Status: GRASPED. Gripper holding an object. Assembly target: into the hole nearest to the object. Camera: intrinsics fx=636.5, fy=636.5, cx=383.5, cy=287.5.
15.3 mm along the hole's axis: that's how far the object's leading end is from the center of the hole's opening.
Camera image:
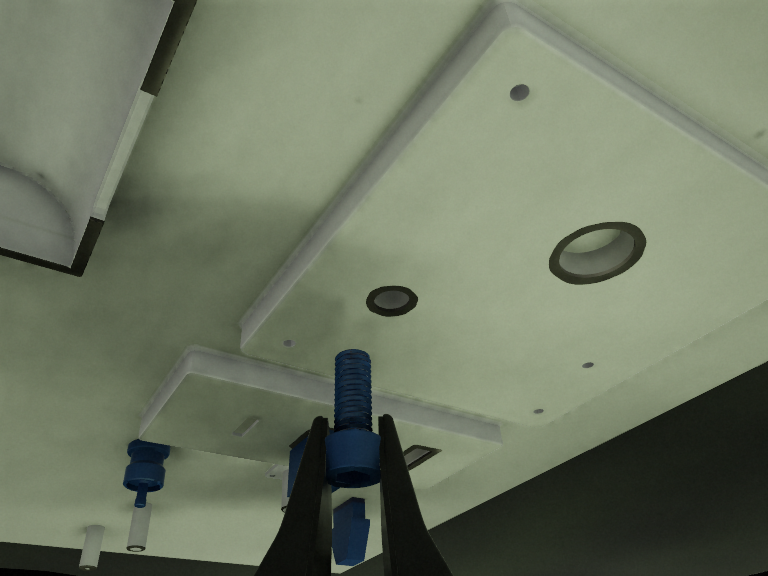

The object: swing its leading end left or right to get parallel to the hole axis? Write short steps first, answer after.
Leading end at [353, 358]
20 mm back along its center line: [353, 440]
If it were straight, that would be at [355, 439]
The difference has a component of 2.5 px left
At about 4.72 px/mm, that's 2.5 / 4.72 = 0.5 mm
Its back end leans asin(0.5 / 20) = 1° that way, so its leading end points right
Answer: Left
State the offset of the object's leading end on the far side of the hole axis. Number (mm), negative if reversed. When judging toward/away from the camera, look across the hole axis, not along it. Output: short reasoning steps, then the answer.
Leading end at [353, 358], hole at [391, 301]
Gap along the axis ≈ 15.3 mm
Pushed straight in, it lands at [351, 304]
Its miss has a component of 1.0 px to the far side
Scale that way ≈ 2.4 px/mm
Offset = 1.0 / 2.4 = 0.4 mm
Answer: 0.4
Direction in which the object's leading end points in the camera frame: [-0.03, -0.80, 0.59]
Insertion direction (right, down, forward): [-0.06, -0.79, 0.61]
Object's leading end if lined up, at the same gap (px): [396, 354]
